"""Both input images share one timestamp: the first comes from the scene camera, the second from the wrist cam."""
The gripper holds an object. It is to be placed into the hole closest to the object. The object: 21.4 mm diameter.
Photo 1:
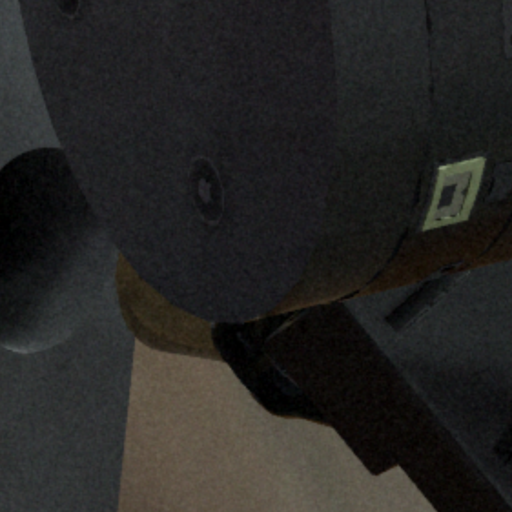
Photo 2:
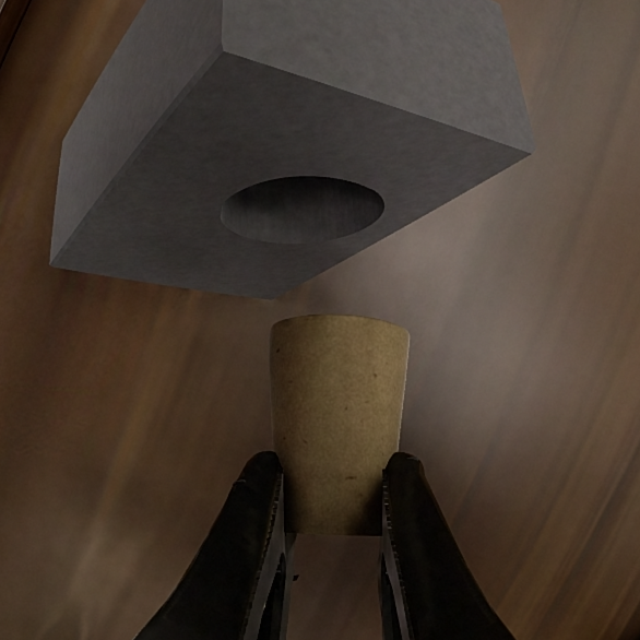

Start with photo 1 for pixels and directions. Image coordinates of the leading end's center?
(180, 266)
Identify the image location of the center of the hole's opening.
(40, 249)
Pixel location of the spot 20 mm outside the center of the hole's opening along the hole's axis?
(156, 273)
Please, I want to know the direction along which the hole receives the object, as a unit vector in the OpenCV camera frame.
[-0.68, -0.16, 0.71]
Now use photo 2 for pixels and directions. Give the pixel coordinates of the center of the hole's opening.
(302, 213)
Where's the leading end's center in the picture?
(339, 333)
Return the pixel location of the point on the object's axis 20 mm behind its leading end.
(334, 464)
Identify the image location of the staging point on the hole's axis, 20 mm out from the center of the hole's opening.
(310, 335)
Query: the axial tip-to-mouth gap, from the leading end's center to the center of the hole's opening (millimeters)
19.5
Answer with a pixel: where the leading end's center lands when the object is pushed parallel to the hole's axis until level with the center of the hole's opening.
(329, 217)
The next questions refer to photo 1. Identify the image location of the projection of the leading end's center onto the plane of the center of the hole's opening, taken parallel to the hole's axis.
(67, 243)
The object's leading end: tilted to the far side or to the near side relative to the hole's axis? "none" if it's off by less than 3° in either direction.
Far side
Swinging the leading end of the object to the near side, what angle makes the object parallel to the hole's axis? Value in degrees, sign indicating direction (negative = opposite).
6
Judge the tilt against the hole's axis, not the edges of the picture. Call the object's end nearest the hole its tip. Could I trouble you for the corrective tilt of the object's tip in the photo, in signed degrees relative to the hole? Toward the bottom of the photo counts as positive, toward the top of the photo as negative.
+3°
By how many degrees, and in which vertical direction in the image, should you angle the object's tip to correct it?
3° down
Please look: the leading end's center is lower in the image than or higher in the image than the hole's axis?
Higher
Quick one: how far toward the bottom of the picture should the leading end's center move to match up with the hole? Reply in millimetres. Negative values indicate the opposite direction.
1.4
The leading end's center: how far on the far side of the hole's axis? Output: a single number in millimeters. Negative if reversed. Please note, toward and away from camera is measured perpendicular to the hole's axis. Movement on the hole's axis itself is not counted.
4.7
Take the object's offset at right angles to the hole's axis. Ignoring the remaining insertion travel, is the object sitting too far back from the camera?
Yes.
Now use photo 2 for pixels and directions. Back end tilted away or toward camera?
toward
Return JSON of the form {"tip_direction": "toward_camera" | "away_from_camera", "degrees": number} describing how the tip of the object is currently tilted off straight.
{"tip_direction": "away_from_camera", "degrees": 2}
